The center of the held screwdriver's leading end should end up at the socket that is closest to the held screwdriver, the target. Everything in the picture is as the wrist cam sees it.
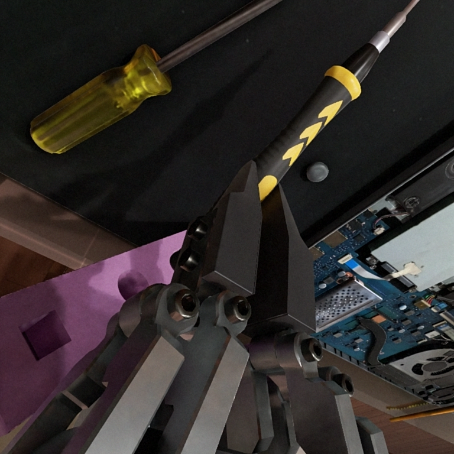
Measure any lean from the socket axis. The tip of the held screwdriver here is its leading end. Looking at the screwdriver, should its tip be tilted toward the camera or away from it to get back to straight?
away

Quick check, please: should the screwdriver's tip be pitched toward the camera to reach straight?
No

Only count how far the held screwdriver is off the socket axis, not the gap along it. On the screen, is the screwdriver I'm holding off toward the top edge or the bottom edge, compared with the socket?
bottom

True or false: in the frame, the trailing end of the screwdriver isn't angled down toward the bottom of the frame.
True

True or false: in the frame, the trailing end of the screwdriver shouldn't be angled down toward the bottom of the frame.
False

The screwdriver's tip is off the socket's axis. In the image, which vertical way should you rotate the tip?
Up
